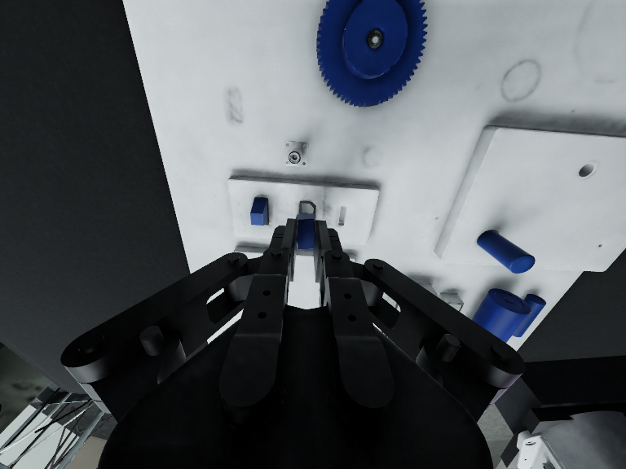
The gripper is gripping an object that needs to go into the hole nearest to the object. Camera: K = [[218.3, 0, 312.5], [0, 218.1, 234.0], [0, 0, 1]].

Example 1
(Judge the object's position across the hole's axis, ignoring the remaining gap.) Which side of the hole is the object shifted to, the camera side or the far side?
The far side, 2.3 mm.

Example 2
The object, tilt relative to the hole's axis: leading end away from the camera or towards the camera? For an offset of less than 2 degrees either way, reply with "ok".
Away

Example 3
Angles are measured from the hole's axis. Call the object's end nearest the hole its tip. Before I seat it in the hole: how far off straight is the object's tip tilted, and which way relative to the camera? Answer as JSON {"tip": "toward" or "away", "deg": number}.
{"tip": "away", "deg": 9}
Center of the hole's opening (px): (307, 214)
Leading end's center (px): (306, 223)
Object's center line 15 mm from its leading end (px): (306, 229)
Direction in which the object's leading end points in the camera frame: [0.00, -0.33, 0.94]
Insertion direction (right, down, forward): [0.01, -0.48, 0.88]
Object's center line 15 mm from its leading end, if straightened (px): (306, 232)
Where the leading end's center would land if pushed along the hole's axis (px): (307, 216)
